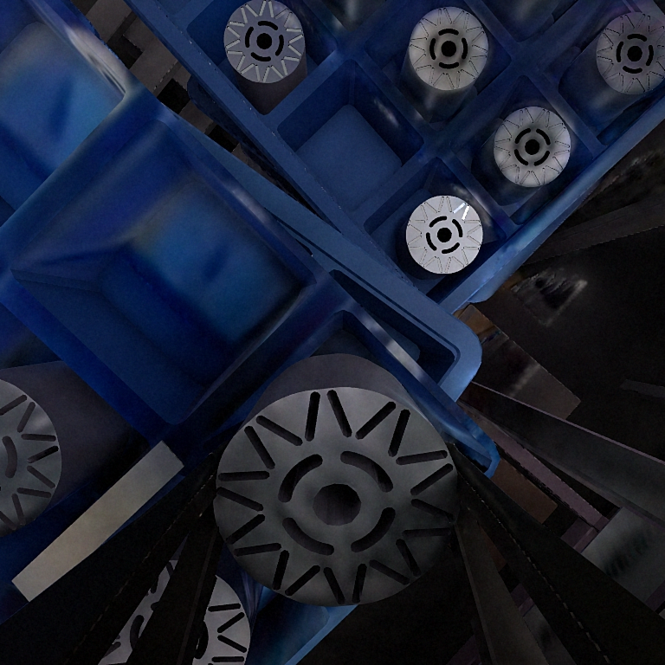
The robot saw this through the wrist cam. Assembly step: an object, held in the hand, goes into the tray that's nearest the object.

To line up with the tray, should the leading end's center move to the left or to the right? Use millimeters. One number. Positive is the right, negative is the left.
4.9
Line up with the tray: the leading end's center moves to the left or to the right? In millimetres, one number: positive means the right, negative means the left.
4.9
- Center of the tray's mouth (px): (348, 455)
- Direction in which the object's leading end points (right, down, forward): [0.00, -0.15, 0.99]
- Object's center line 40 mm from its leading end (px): (336, 503)
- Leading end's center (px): (335, 432)
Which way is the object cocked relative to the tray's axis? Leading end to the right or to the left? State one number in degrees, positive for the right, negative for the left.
1
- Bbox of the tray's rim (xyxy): [195, 303, 497, 599]
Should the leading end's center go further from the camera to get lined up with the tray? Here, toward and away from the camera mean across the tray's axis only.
Yes
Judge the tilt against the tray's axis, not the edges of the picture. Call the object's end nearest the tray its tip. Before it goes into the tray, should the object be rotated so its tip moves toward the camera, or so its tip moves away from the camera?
It should be rotated so its tip moves away from the camera.
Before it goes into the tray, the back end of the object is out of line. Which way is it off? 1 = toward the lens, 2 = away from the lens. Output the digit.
2
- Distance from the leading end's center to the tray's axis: 15.8 mm
